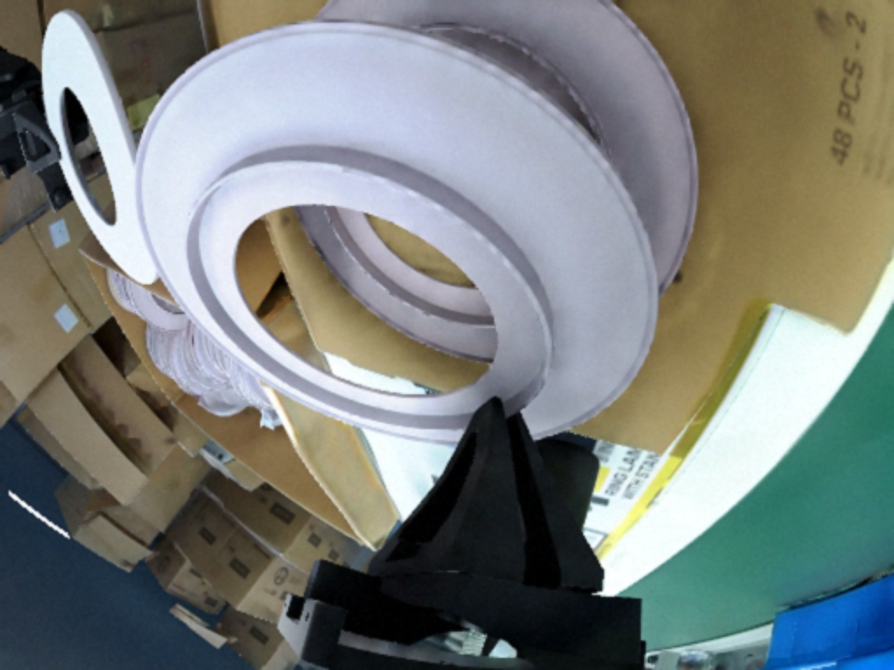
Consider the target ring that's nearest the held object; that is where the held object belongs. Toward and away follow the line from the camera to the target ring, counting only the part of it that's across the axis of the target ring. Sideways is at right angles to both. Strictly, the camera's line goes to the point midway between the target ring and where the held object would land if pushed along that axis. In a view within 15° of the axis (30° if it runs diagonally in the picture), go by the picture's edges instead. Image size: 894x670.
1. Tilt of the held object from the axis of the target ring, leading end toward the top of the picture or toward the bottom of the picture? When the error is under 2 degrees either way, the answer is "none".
up
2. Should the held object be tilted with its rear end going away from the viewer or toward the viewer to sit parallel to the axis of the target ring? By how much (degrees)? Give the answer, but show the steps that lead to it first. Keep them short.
Leading end at (357, 320)
10 mm back along its center line: (346, 341)
If it were straight, that would be at (340, 337)
The difference has a component of 0.5 px toward the viewer
At about 1.45 px/mm, that's 0.5 / 1.45 = 0.3 mm
Its rear end leans asin(0.3 / 10) = 2° that way, so its leading end points away from the viewer
Final answer: away, 2 degrees
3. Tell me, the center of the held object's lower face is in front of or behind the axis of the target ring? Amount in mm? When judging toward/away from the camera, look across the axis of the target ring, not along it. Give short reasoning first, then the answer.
Leading end at (357, 320), target ring at (437, 195)
Gap along the axis ≈ 52.5 mm
Pushed straight on, it lands at (426, 249)
Its miss has a component of 45.1 px away from the viewer
Scale that way ≈ 1.83 px/mm
Offset = 45.1 / 1.83 = 24.6 mm
Final answer: behind, 24.6 mm
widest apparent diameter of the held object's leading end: 541 px
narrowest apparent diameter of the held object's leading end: 384 px
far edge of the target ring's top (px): (361, 270)
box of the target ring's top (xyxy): [310, 23, 613, 327]
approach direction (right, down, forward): [0.44, -0.63, 0.64]
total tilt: 15 degrees
